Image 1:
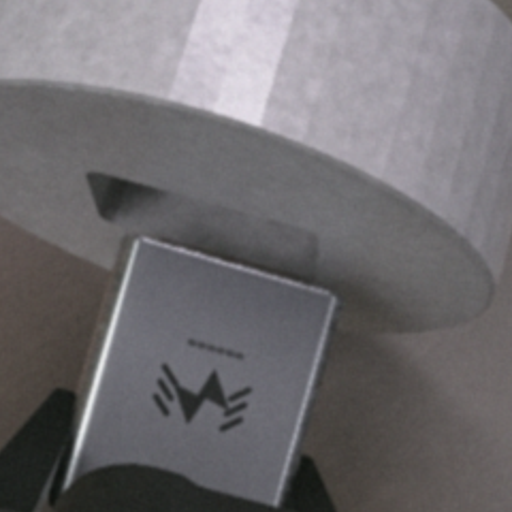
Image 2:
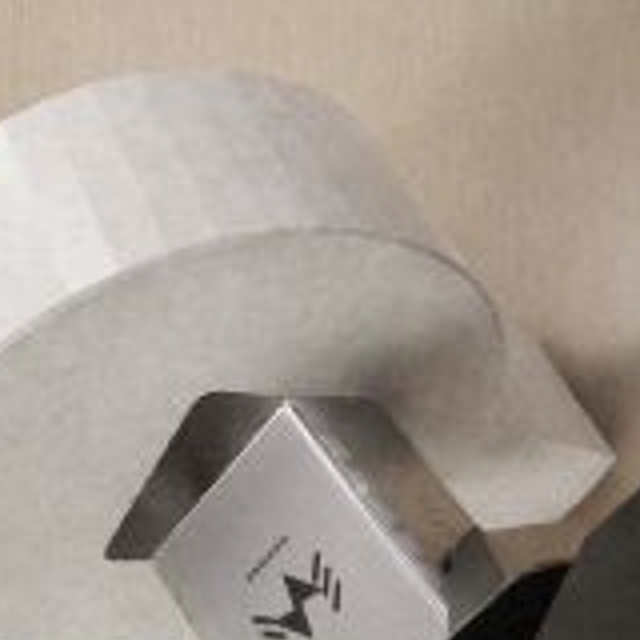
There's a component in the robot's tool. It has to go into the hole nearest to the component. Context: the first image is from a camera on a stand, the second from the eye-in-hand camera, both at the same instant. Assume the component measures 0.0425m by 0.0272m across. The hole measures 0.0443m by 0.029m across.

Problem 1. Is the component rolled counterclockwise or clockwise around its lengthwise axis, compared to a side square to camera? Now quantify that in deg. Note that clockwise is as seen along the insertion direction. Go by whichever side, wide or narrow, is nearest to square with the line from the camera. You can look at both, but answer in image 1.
clockwise, 6 deg

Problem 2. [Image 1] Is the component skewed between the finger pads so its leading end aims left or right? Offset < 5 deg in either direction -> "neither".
neither

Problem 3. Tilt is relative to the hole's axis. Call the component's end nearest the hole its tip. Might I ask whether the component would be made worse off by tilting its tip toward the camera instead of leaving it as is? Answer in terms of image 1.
Yes

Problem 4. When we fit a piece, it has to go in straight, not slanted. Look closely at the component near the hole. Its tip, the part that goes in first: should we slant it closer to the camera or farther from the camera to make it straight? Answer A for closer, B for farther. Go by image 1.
B

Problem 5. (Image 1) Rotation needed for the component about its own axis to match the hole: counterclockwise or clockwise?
counterclockwise

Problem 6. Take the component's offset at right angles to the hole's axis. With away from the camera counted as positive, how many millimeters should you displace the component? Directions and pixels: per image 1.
-3 mm

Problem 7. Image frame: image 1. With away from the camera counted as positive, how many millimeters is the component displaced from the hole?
3 mm

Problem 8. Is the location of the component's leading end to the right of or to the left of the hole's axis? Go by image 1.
right
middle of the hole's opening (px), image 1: (204,226)
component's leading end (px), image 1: (231,265)
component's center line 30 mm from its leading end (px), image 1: (188,416)
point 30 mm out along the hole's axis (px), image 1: (157,374)
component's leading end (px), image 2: (263,479)
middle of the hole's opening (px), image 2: (218,483)
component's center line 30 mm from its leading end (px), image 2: (363,620)
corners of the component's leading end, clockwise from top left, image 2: (291,390), (383,396), (239,553), (140,565)
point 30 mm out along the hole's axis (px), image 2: (281,626)
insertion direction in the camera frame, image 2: [-0.37, -0.74, 0.56]
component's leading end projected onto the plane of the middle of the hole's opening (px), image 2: (252,458)
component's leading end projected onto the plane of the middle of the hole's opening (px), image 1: (239,241)
